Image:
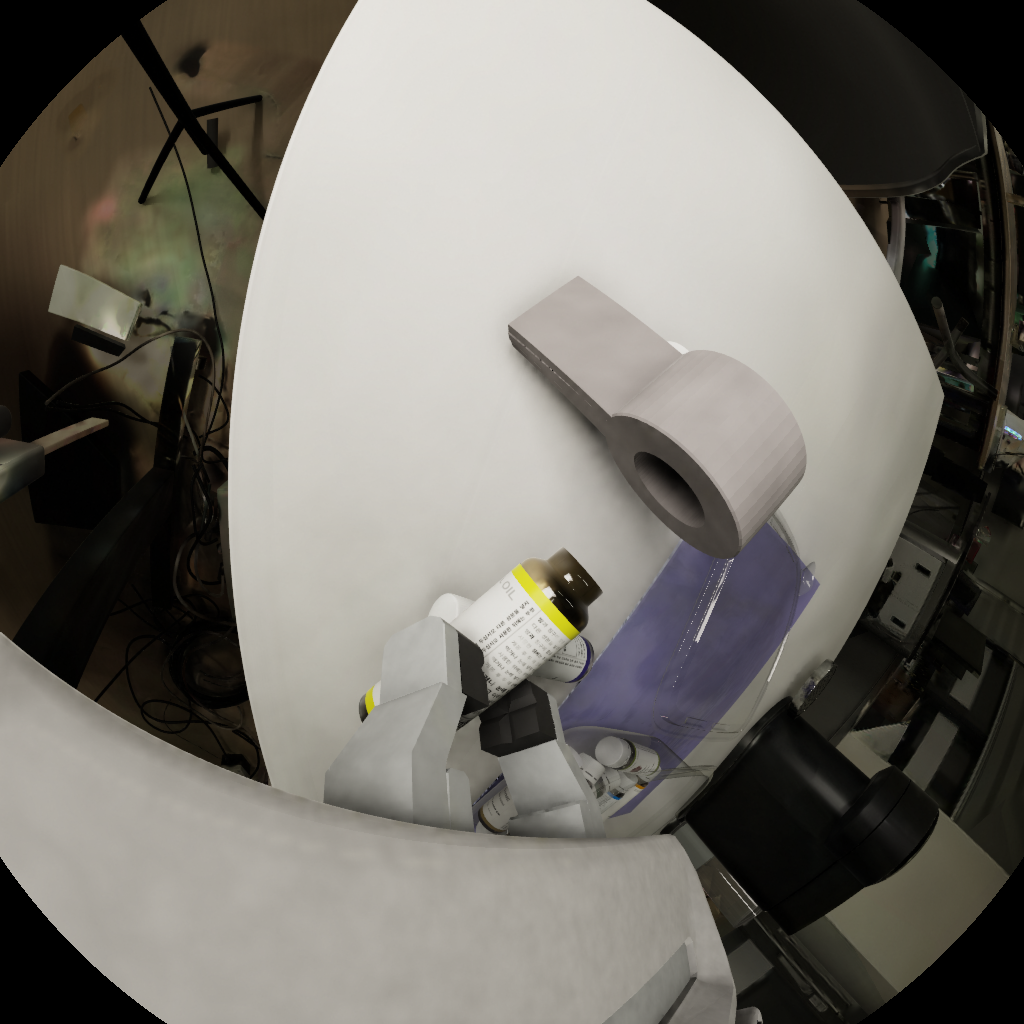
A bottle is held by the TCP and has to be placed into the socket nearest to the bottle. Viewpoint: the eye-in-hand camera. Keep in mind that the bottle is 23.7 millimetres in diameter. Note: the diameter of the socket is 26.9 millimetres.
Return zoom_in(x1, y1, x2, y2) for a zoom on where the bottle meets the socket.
zoom_in(380, 380, 740, 740)
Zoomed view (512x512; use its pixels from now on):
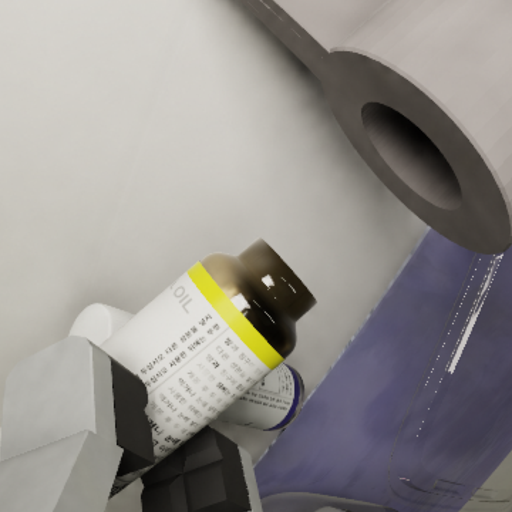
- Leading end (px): (288, 269)
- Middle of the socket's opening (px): (410, 157)
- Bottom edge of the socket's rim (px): (456, 208)
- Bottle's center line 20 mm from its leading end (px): (203, 342)
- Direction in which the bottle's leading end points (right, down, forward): [0.76, -0.65, 0.03]
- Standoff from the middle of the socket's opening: 32.2 mm
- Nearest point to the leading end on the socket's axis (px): (287, 270)
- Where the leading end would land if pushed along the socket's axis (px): (412, 154)

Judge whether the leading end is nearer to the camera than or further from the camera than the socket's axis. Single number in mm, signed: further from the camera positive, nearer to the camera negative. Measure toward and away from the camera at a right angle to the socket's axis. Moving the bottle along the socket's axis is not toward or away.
-1.9

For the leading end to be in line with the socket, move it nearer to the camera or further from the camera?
Further

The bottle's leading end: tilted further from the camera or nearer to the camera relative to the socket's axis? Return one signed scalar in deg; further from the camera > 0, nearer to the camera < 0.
-1

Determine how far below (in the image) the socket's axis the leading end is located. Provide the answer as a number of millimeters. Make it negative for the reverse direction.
0.0
